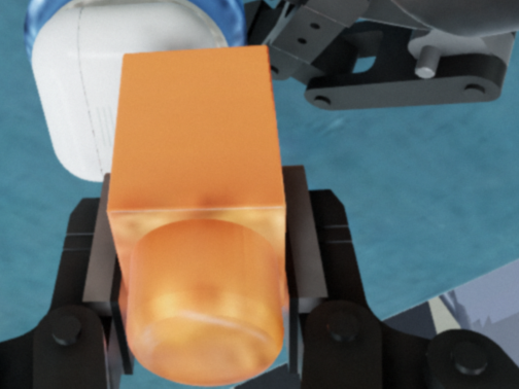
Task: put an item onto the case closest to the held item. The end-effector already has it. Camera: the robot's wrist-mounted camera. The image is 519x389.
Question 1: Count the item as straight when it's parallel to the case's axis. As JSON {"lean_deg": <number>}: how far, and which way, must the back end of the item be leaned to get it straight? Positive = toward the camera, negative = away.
{"lean_deg": 2}
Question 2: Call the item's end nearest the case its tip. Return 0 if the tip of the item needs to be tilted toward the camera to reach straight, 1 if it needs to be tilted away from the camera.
1
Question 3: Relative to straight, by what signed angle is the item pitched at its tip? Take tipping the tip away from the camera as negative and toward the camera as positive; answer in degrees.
+2°
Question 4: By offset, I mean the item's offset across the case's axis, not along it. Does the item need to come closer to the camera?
No.
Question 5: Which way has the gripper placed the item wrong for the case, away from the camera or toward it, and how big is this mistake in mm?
Toward the camera, 5 mm.
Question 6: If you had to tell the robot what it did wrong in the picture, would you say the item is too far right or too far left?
I'd say it's too far right.
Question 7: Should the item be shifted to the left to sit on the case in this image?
Yes
